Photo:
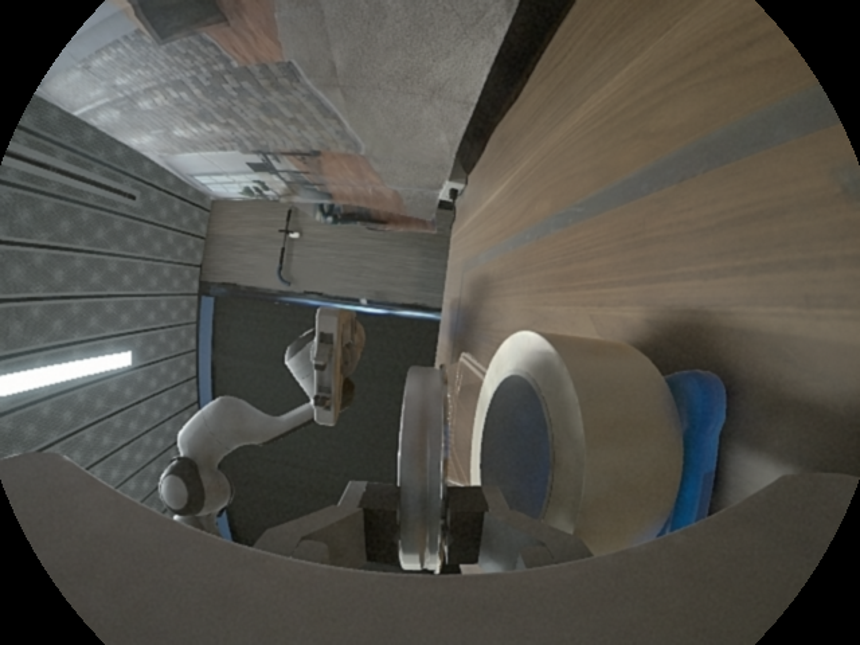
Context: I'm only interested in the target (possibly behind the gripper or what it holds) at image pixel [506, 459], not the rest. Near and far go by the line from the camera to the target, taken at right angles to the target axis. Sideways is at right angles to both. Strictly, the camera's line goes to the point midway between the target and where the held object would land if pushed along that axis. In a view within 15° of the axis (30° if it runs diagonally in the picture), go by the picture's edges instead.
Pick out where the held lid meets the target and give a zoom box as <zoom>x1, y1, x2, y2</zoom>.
<zoom>250, 145, 750, 645</zoom>
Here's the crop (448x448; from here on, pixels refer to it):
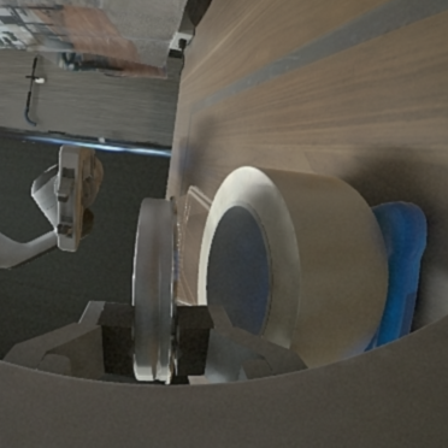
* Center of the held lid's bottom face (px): (171, 290)
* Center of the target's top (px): (229, 281)

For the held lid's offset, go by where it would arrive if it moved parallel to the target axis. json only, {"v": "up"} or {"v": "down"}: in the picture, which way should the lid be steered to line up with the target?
{"v": "up"}

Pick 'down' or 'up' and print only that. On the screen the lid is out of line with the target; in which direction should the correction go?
up

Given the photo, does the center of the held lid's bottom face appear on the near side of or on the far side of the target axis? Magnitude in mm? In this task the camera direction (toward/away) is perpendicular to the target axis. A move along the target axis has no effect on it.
Near side, 6.0 mm
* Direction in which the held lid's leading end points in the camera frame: [1.00, 0.04, 0.01]

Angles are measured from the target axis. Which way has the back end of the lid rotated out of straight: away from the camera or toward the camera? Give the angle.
Away from the camera, 7.6°

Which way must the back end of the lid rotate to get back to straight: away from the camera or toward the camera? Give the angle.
Toward the camera, 7.6°
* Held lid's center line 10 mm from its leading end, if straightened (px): (149, 289)

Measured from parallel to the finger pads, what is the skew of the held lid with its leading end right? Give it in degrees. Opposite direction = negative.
+89.6
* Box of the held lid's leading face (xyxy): [166, 195, 180, 384]
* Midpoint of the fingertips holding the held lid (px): (155, 321)
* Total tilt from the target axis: 7.6 degrees
